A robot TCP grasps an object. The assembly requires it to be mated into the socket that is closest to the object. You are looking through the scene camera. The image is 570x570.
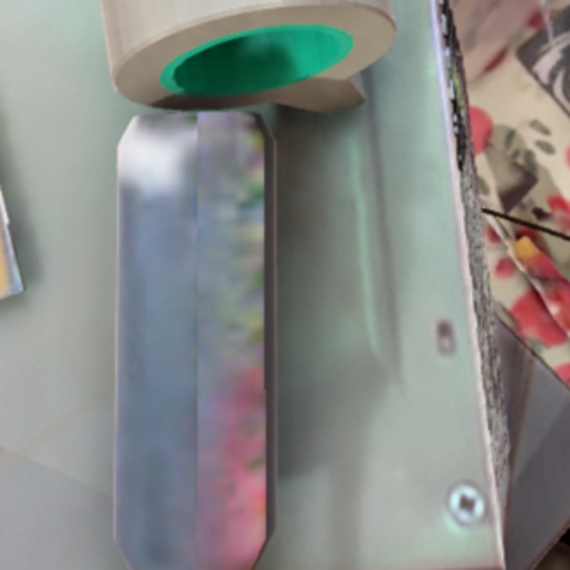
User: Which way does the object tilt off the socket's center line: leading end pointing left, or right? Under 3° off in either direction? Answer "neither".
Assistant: Right

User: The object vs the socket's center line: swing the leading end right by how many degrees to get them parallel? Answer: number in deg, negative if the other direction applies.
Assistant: -9

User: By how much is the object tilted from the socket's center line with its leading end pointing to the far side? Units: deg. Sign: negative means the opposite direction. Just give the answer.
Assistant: -13

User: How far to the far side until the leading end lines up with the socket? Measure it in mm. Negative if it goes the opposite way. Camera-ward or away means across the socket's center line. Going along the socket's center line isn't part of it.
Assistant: -9.8

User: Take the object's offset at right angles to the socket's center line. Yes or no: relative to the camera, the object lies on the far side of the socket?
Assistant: Yes

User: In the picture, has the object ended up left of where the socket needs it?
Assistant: Yes

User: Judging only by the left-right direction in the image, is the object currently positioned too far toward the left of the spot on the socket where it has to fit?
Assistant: Yes
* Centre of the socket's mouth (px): [257, 63]
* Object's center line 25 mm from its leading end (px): [200, 287]
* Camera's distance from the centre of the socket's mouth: 13.4 cm
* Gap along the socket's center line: 1.8 mm
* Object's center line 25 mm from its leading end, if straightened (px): [228, 283]
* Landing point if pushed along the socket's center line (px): [196, 97]
